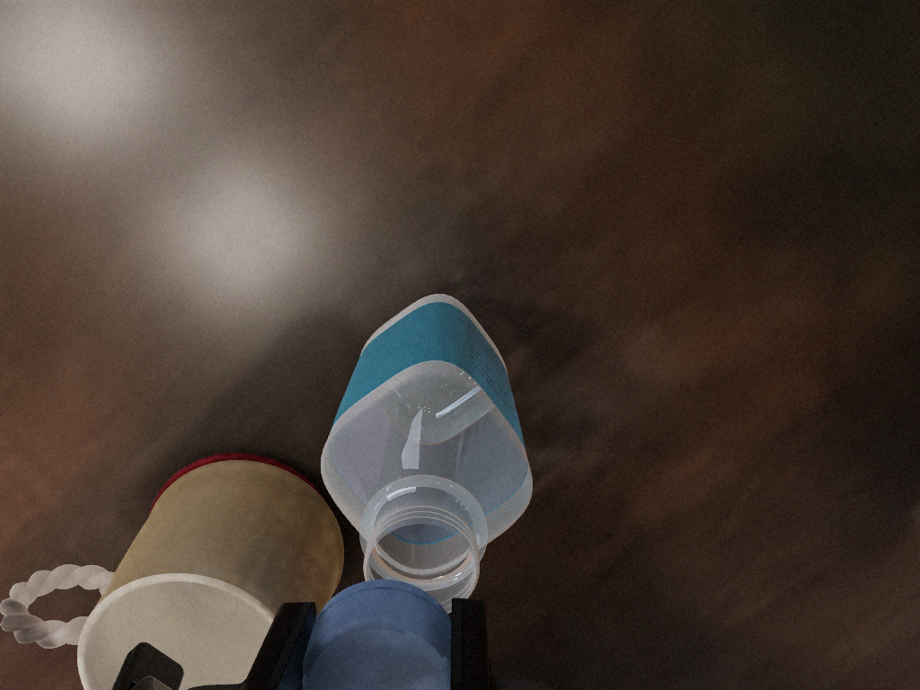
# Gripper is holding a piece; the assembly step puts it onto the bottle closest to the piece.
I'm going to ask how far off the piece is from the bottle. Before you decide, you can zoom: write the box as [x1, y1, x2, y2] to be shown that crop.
[250, 340, 600, 690]
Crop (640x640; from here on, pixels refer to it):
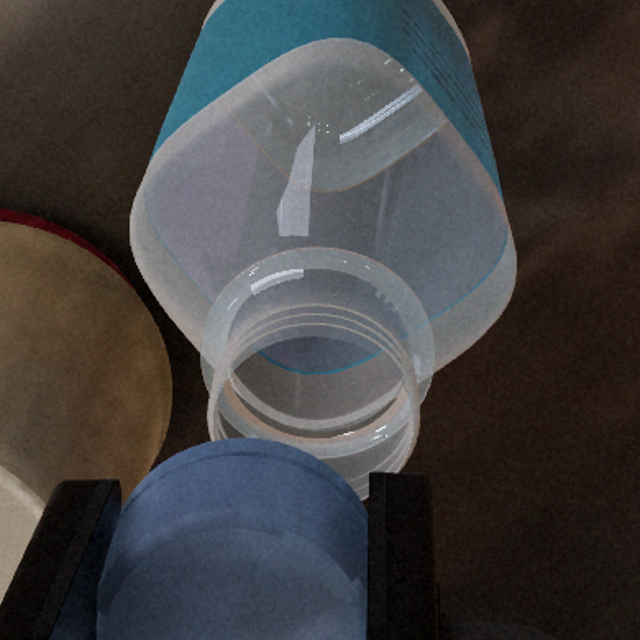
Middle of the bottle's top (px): (313, 423)
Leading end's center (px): (245, 559)
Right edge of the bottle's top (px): (419, 431)
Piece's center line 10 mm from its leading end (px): (237, 612)
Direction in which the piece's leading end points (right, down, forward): [-0.02, -0.19, 0.98]
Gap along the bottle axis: 17.4 mm
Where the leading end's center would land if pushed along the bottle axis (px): (256, 468)
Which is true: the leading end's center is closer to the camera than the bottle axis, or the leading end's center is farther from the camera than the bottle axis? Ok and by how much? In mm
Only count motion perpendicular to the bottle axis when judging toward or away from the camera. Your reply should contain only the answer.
7.3 mm farther
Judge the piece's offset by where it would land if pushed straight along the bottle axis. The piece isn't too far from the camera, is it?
Yes, it is.
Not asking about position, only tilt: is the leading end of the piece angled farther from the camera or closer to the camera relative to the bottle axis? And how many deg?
5.8° farther
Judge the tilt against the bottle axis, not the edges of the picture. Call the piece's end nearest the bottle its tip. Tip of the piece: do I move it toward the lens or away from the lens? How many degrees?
Toward the lens, 5.8°
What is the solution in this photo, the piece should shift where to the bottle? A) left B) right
B
